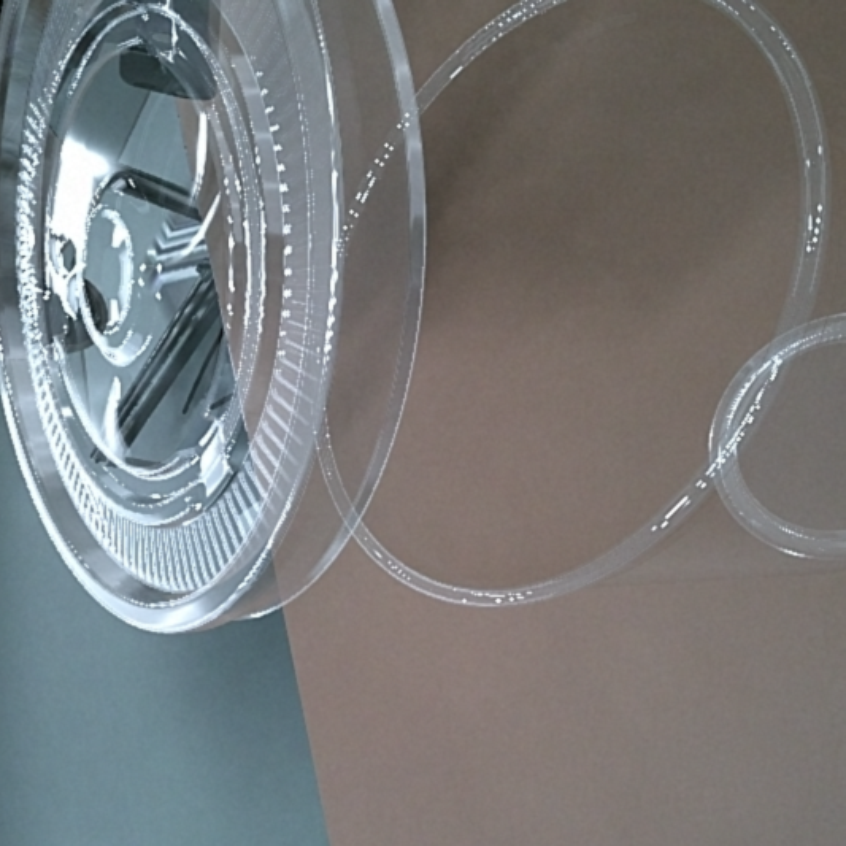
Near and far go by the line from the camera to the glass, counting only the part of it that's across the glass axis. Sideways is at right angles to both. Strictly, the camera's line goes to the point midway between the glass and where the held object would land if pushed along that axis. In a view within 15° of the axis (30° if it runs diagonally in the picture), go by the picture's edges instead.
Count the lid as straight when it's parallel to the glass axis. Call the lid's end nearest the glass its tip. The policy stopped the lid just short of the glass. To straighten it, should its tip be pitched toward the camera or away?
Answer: Its tip should be pitched toward the camera.
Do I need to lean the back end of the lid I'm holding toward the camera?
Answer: No.
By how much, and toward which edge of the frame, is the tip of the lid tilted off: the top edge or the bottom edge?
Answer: 11.8° toward the top edge
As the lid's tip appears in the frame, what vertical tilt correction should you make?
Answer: Tip tilted down
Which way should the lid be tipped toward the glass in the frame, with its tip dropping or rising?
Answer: dropping
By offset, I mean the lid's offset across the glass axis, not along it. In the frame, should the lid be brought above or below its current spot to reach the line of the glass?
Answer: Above
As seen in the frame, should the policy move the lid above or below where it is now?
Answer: Above
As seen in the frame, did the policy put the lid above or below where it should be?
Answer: Below
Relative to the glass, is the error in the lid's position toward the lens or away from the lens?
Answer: Away from the lens
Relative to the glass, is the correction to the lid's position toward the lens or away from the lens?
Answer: Toward the lens
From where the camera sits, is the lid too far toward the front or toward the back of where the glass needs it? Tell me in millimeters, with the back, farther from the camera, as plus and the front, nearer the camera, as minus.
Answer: +15.4 mm
